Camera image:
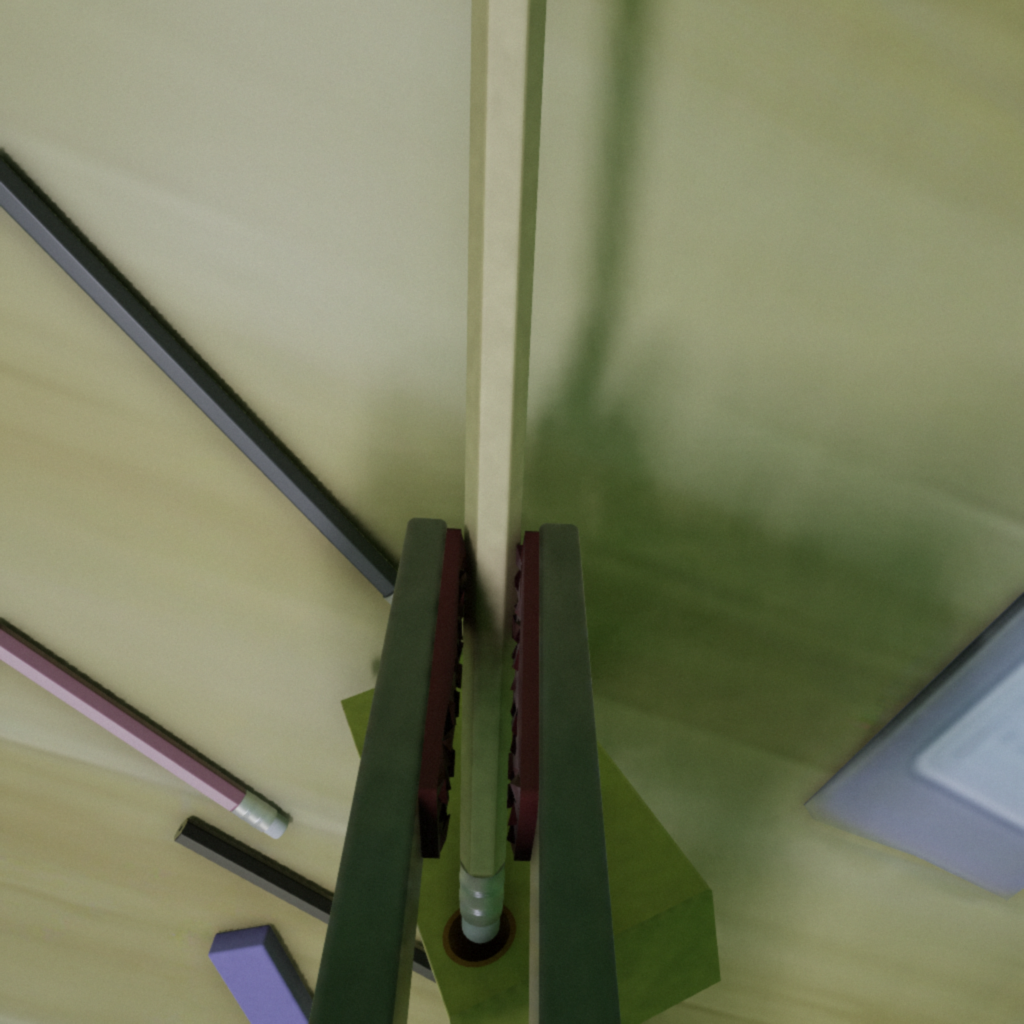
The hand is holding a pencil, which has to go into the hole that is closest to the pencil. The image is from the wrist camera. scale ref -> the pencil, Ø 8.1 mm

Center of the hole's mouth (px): [479, 932]
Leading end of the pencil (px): [480, 928]
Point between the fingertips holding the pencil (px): [491, 566]
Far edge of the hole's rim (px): [471, 906]
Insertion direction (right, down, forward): [0.17, 0.88, 0.44]
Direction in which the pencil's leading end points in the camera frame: [-0.04, 0.89, 0.45]
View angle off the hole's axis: 38 degrees

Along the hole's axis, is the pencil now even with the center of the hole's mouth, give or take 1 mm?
Yes
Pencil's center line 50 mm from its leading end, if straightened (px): [421, 720]
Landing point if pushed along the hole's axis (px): [481, 931]

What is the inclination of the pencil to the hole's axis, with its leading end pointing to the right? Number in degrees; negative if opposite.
-12

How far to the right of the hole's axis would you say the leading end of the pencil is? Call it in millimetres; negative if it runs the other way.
+0.4

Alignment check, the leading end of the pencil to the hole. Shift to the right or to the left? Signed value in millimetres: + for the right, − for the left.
-0.4

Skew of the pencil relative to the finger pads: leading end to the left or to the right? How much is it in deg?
Right, 1 degree
